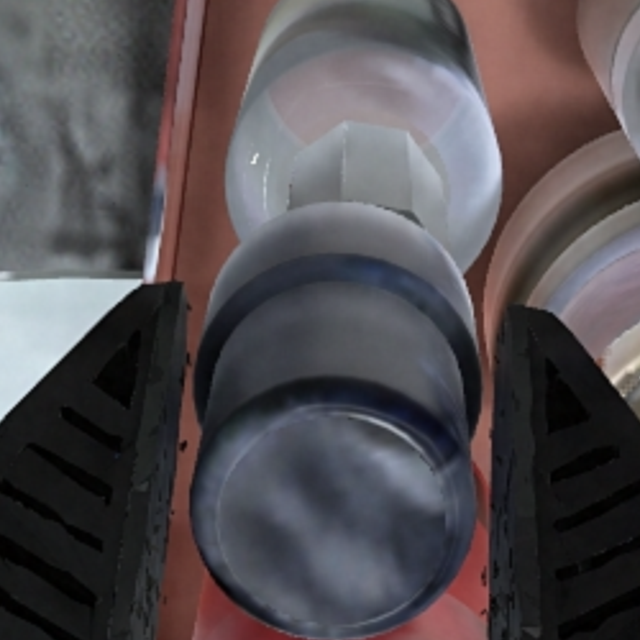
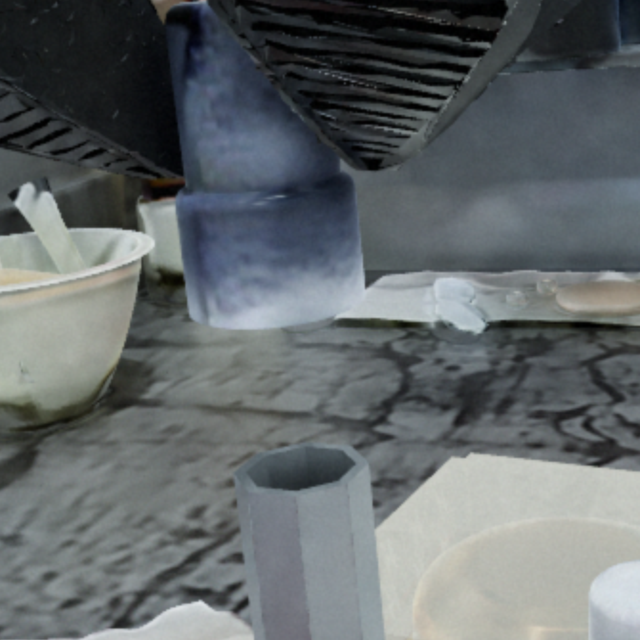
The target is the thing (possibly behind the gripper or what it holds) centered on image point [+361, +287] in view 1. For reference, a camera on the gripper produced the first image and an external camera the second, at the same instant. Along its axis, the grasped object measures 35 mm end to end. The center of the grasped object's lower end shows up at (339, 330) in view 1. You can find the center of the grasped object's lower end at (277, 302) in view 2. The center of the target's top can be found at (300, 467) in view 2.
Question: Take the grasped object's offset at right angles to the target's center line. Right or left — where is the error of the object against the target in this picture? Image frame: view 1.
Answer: Left
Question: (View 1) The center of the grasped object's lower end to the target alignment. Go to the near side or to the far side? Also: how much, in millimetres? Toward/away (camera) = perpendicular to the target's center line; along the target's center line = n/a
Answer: far side, 2.8 mm
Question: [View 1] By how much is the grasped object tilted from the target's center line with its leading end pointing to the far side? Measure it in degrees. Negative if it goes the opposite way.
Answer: -0.6
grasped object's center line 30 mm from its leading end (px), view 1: (333, 487)
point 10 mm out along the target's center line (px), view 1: (361, 323)
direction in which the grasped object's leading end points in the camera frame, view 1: [0.04, -0.34, 0.94]
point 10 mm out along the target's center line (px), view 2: (292, 389)
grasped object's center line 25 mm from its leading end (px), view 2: (254, 90)
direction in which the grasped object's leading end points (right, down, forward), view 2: [0.08, 0.96, 0.26]
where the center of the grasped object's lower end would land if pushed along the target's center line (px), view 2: (294, 458)
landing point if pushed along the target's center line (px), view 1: (343, 256)
